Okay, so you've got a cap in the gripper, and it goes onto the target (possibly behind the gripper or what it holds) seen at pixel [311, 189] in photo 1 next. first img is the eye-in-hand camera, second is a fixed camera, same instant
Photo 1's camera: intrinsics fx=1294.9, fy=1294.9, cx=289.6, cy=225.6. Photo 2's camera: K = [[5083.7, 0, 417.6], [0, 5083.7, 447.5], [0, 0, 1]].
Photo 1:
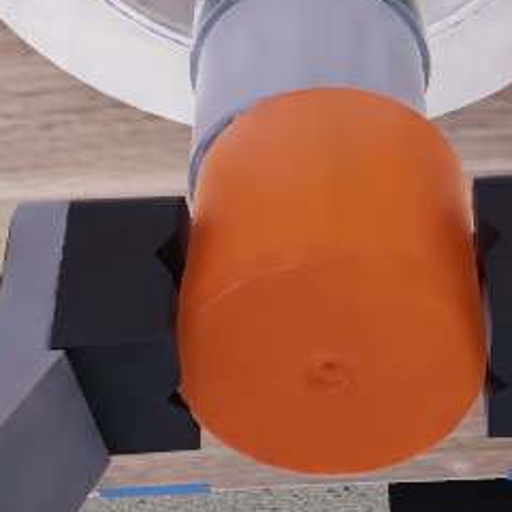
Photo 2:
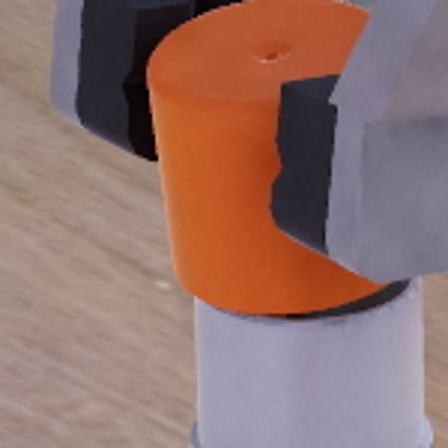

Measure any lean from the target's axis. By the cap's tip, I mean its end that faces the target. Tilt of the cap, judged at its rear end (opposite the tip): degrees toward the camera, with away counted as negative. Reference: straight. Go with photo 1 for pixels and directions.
7°
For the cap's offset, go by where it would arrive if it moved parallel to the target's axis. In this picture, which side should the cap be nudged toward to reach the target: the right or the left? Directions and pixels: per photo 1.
It should be nudged toward the left.
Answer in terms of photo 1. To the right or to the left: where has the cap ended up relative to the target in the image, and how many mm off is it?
To the right, 1.9 mm
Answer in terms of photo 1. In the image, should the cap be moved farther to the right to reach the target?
No
